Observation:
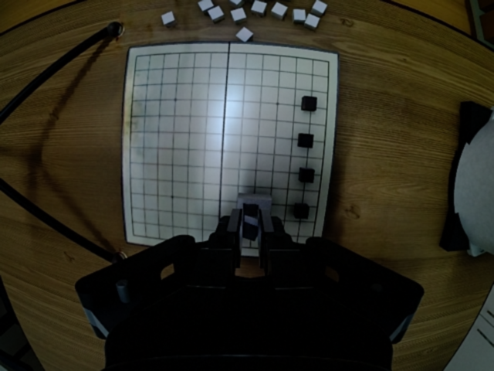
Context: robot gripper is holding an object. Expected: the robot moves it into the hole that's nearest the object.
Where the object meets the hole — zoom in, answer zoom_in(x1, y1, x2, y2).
zoom_in(190, 150, 290, 250)
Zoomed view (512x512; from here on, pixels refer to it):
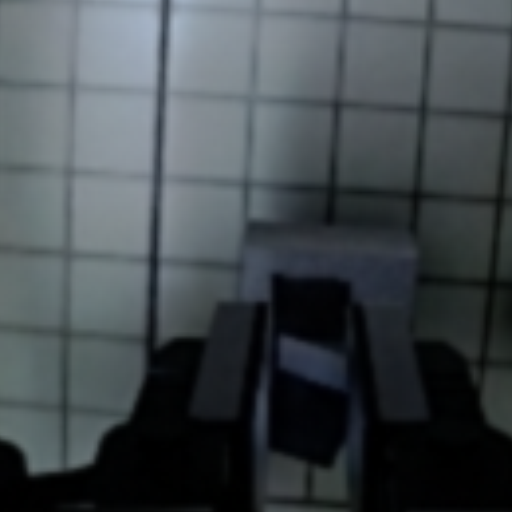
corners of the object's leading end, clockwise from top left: (279, 333), (360, 361), (329, 431), (251, 405)
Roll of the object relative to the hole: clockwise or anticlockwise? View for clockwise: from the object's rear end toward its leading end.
clockwise
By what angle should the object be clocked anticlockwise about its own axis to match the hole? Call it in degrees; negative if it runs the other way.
+17
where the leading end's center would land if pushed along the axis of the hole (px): (308, 317)
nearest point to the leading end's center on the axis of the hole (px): (306, 381)
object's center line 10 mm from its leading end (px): (305, 418)
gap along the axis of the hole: 29.1 mm
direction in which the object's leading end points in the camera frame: [0.01, -0.28, 0.96]
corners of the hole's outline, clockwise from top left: (272, 274), (352, 280), (346, 355), (267, 350)
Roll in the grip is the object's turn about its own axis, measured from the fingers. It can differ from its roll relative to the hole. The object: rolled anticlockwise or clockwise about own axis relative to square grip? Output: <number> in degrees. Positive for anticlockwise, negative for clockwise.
-20
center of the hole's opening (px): (309, 315)
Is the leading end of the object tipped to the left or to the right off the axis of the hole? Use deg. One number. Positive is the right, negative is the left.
-1
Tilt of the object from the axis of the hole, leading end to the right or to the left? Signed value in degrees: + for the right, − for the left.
-1
